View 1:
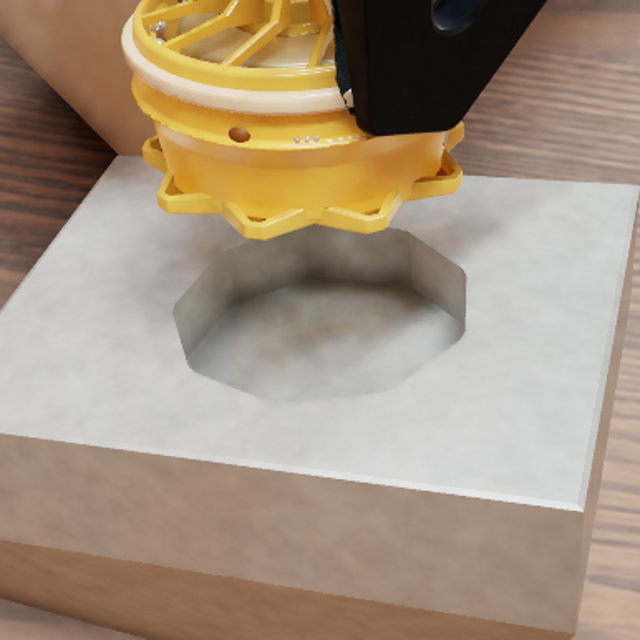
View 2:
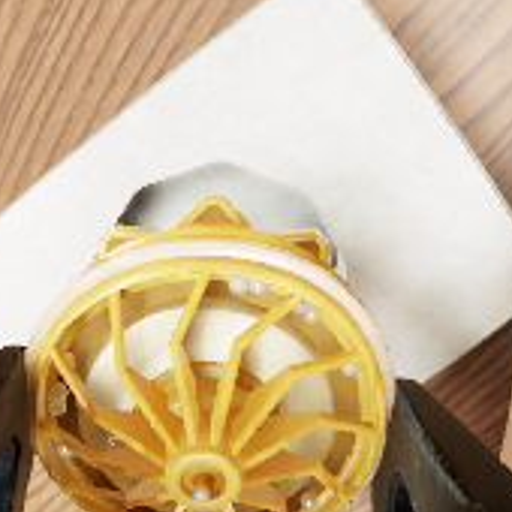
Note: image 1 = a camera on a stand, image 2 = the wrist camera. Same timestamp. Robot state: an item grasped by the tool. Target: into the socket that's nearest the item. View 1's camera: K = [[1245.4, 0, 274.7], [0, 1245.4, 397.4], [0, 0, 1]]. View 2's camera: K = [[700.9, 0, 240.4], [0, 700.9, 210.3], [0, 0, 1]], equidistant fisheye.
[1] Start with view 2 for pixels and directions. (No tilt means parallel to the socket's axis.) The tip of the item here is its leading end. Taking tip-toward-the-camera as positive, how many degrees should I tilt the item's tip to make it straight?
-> -4 degrees
